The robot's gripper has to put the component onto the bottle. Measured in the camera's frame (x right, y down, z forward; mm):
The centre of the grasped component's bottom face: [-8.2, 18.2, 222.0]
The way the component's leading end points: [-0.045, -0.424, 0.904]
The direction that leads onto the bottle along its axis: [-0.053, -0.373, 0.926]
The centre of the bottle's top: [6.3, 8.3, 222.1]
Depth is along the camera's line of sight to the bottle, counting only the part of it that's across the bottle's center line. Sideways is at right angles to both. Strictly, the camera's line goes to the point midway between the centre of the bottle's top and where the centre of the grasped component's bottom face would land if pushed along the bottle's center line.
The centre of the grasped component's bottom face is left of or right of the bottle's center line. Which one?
left
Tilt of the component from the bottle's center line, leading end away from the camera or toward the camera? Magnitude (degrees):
toward, 3°
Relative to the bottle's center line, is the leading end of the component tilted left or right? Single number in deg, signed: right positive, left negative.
1
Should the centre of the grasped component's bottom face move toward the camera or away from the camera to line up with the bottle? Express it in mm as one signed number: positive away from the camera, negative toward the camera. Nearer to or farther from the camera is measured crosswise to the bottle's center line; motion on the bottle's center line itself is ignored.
-8
